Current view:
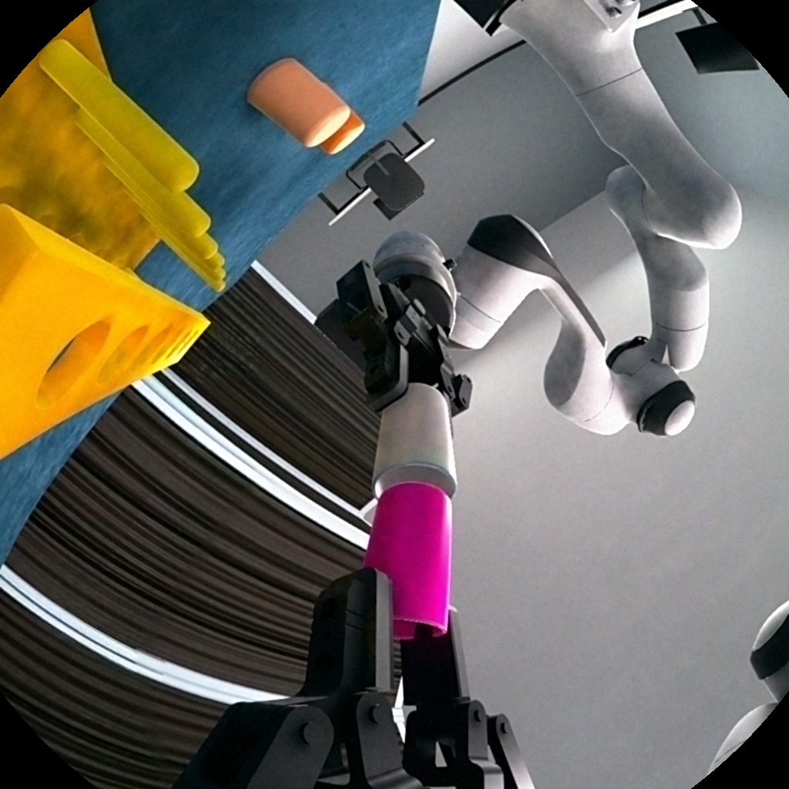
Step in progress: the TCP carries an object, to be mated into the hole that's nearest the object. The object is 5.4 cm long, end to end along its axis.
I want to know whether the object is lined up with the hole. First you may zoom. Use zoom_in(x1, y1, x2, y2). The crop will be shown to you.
zoom_in(260, 400, 560, 700)
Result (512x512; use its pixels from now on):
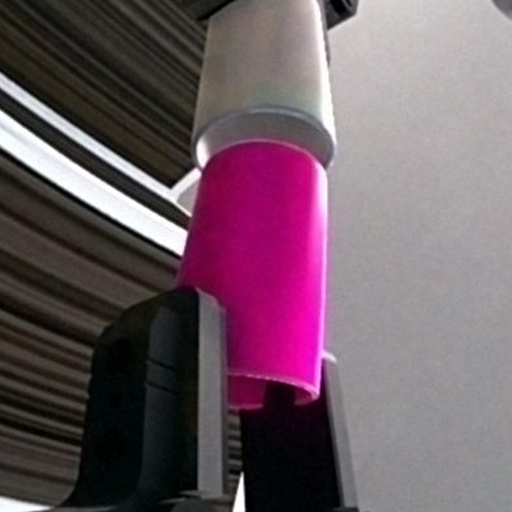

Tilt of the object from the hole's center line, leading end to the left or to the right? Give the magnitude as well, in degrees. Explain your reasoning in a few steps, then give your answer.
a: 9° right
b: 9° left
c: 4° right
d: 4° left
Leading end at (264, 170)
50 mm back along its center line: (245, 373)
If it were straight, that would be at (265, 373)
The difference has a component of 19.9 px to the left
At about 5.25 px/mm, that's 19.9 / 5.25 = 3.8 mm
Its back end leans asin(3.8 / 50) = 4° that way, so its leading end points to the right
Final answer: c

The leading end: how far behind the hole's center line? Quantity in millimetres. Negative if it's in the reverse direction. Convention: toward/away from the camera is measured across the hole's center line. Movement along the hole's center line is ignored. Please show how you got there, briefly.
Leading end at (264, 170), hole at (263, 155)
Gap along the axis ≈ 5.6 mm
Pushed straight in, it lands at (264, 151)
Its miss has a component of 3.8 px toward the viewer
Scale that way ≈ 2.42 px/mm
Offset = 3.8 / 2.42 = 1.6 mm
Final answer: -1.6

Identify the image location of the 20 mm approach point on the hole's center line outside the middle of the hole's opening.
(263, 225)

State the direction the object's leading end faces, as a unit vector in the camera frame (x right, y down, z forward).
[0.11, -0.60, 0.79]

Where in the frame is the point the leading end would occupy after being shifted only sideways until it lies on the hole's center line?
(263, 173)

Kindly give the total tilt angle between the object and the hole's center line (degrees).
4
